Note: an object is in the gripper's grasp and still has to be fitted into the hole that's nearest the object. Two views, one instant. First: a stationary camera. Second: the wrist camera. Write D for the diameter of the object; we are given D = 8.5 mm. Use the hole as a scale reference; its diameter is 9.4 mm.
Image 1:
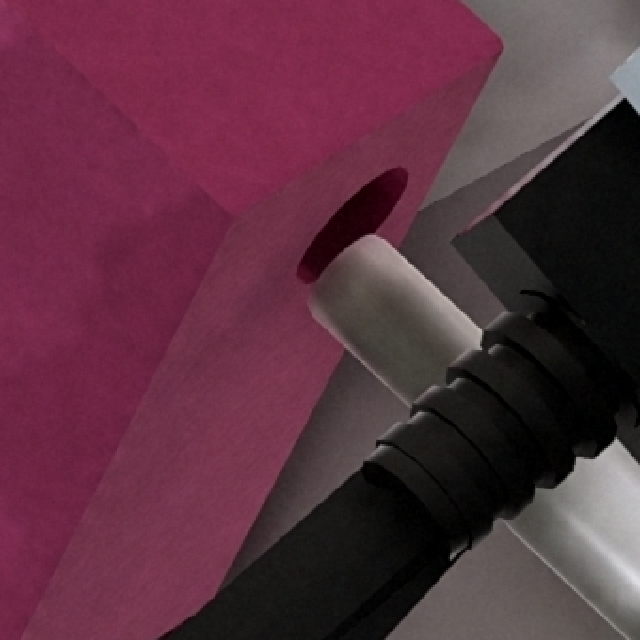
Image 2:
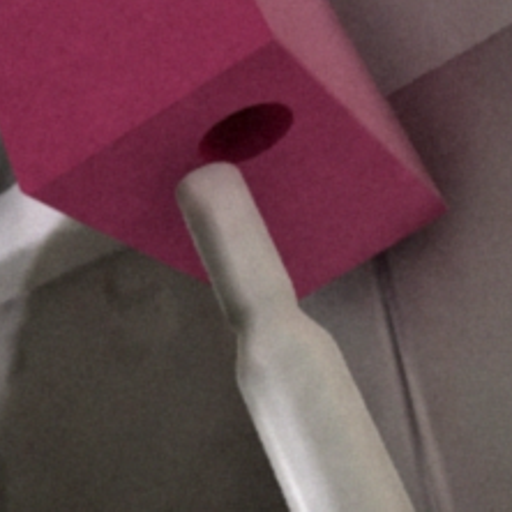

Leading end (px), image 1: [339, 269]
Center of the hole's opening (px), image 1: [352, 225]
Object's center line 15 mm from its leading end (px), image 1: [519, 436]
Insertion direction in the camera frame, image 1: [-0.70, -0.67, 0.25]
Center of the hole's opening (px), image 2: [245, 135]
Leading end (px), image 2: [205, 179]
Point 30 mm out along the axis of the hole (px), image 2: [395, 444]
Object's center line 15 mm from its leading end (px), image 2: [271, 328]
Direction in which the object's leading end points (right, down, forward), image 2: [-0.38, -0.76, 0.53]
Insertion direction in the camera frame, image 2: [-0.39, -0.76, 0.52]
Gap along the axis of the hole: 2.5 mm
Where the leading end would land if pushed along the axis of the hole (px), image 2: [195, 157]
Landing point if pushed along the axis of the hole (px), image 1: [310, 241]
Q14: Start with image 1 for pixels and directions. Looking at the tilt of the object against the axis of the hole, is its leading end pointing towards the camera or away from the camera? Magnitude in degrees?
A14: 1° away
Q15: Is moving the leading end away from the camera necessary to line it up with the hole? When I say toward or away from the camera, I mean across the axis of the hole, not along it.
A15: Yes
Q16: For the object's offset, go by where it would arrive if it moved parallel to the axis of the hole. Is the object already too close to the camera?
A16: Yes
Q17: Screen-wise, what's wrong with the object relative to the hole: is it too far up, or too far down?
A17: It's too far down on the screen.
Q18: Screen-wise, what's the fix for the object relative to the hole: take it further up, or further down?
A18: Take it further up on the screen.
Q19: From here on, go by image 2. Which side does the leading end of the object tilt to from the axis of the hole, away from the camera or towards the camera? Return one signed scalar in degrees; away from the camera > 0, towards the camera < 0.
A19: +1
